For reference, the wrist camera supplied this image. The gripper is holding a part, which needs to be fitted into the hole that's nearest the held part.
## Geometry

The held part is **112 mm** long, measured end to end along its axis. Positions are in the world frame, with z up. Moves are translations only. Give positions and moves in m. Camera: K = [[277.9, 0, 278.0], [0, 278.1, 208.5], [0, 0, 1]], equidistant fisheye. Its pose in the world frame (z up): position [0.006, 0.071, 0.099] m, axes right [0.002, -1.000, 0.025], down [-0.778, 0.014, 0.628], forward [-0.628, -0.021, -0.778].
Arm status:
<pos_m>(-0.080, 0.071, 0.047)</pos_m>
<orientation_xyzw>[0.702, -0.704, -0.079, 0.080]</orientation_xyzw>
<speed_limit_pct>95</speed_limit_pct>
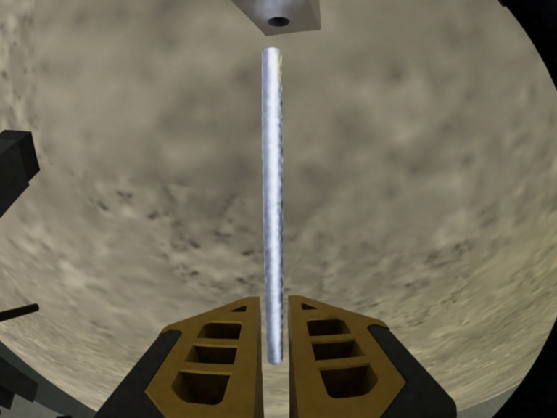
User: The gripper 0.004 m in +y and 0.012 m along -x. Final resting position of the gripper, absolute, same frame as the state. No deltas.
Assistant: (-0.092, 0.075, 0.047)
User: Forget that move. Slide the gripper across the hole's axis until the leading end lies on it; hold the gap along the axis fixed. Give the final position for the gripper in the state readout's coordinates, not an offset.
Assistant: (-0.078, 0.069, 0.050)
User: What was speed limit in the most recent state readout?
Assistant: 95%
